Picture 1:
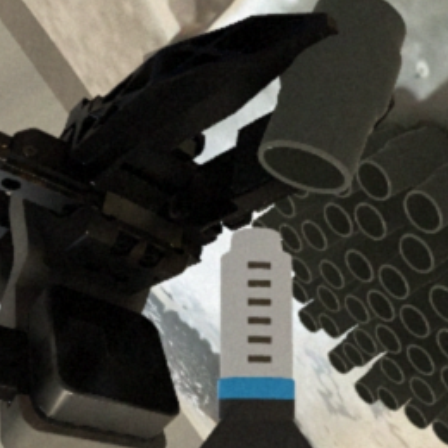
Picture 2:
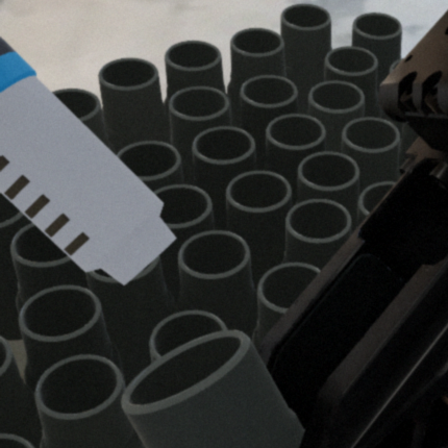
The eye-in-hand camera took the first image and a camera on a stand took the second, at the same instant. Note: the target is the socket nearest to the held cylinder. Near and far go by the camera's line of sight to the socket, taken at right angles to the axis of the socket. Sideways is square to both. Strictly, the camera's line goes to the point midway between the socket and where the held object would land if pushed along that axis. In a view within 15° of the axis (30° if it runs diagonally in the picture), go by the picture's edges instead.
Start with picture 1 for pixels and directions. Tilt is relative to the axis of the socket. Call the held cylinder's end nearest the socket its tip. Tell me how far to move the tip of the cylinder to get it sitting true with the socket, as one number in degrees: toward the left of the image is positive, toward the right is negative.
-19°
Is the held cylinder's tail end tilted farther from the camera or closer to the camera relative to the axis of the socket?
closer
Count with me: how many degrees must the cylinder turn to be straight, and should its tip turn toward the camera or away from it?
2 degrees, toward the camera.
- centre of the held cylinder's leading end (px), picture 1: (255,235)
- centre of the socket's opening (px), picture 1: (303,170)
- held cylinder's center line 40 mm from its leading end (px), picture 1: (256,428)
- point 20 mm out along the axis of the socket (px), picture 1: (273,250)
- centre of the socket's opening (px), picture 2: (184,366)
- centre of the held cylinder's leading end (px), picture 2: (150,261)
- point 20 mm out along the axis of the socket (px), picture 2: (120,257)
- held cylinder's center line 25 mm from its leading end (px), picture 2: (20,136)
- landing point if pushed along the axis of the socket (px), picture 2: (208,360)
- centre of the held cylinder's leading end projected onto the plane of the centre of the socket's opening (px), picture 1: (283,163)
